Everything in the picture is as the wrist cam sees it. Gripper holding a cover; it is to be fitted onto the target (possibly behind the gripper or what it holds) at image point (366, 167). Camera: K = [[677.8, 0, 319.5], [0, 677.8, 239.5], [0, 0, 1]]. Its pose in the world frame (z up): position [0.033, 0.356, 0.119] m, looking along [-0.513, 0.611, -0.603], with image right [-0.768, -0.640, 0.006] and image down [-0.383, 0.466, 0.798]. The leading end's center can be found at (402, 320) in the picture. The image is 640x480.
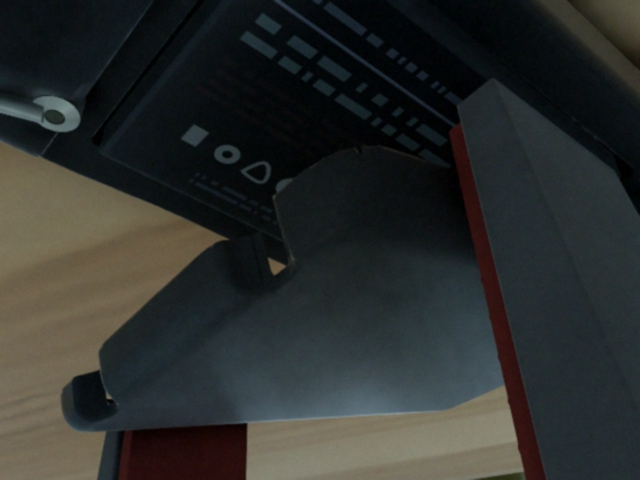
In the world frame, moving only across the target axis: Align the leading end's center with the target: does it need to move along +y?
No
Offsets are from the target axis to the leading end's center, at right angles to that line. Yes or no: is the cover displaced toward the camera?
No
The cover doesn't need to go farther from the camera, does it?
No, it doesn't.
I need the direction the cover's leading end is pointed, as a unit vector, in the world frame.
[0.29, 0.04, -0.95]
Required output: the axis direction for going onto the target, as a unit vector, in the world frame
[0.00, 0.00, -1.00]
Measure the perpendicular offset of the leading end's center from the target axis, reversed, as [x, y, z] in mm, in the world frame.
[10.1, -4.2, 0.0]
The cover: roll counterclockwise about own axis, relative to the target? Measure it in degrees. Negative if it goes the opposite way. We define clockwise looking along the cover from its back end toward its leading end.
0
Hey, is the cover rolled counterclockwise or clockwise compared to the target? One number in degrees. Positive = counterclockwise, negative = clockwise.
0
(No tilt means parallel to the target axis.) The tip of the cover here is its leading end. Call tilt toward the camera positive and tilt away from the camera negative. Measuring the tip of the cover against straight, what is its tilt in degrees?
+11°
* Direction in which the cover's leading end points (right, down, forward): [-0.26, -0.86, 0.45]
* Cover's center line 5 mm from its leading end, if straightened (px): (405, 349)
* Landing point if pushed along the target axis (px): (391, 204)
